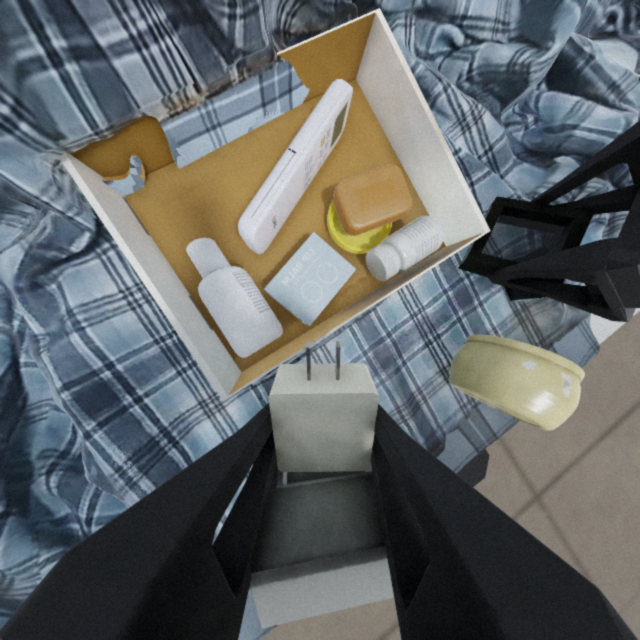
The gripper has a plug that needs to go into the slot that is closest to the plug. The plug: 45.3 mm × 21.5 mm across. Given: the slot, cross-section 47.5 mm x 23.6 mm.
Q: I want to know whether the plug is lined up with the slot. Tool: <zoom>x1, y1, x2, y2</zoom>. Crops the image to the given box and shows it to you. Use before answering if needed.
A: <zoom>250, 290, 460, 500</zoom>
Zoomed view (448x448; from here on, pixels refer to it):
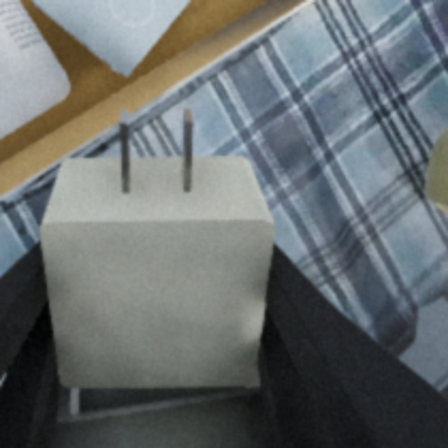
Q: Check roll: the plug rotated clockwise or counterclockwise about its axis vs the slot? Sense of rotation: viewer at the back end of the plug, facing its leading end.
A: Clockwise
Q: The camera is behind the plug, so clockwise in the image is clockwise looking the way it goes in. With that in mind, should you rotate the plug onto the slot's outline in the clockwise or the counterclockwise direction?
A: Rotate it in the counterclockwise direction.
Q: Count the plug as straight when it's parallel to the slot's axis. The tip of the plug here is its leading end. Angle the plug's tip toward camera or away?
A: toward
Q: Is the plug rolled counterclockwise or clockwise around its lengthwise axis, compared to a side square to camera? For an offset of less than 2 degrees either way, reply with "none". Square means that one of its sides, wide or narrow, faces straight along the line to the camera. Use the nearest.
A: none
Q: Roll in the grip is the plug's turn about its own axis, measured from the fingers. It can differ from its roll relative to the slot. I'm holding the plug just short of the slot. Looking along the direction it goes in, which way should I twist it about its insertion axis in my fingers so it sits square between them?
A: Clockwise
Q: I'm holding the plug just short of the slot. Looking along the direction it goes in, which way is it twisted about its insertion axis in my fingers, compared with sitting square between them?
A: Counterclockwise
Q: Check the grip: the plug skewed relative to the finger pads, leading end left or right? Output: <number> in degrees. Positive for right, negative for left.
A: 0
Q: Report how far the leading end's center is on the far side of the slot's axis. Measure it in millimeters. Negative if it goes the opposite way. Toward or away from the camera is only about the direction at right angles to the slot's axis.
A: -0.5
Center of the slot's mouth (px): (164, 349)
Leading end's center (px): (156, 343)
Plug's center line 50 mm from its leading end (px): (156, 180)
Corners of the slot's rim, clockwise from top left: (74, 319), (238, 299), (270, 384), (69, 415)
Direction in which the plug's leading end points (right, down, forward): [0.01, 0.93, 0.36]
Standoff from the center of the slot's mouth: 3.0 mm
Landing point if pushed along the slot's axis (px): (156, 351)
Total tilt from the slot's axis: 2 degrees
